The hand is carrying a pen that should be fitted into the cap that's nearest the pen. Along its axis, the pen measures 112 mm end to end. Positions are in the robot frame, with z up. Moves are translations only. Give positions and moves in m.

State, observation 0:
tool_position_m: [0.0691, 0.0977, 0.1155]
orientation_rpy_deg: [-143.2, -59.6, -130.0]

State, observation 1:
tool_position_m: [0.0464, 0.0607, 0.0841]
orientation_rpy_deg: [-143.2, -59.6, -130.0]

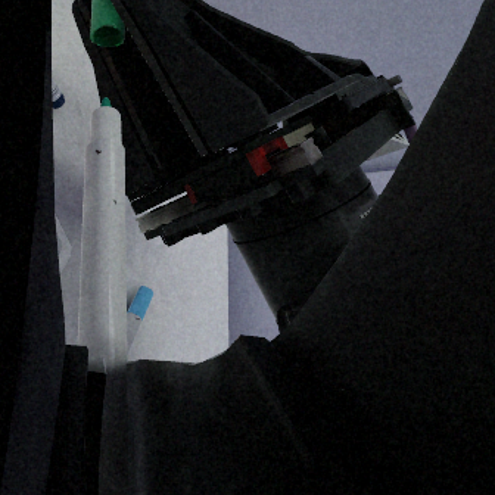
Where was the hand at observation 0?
[0.0691, 0.0977, 0.1155]
